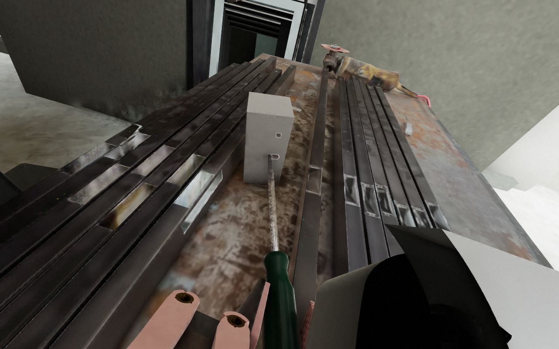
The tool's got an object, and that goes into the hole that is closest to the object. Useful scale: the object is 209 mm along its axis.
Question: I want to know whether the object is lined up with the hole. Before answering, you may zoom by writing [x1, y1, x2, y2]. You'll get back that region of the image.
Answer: [210, 120, 310, 220]
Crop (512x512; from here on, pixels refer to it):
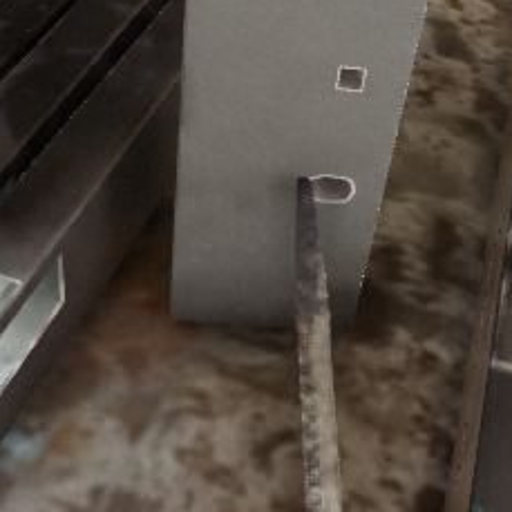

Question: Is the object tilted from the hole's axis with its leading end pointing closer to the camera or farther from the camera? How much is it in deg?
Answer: Farther, 2°

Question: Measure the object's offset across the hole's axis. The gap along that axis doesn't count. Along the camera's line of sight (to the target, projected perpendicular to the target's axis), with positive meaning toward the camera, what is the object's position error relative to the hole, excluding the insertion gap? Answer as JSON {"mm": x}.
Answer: {"mm": 4.2}
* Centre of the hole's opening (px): (330, 189)
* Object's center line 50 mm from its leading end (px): (313, 327)
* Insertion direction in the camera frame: [-0.06, -0.70, 0.71]
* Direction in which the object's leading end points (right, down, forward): [-0.07, -0.67, 0.74]
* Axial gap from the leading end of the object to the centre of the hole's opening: 0.7 mm
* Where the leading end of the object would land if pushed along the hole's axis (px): (304, 176)
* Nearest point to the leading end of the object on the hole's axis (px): (330, 191)
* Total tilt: 2°
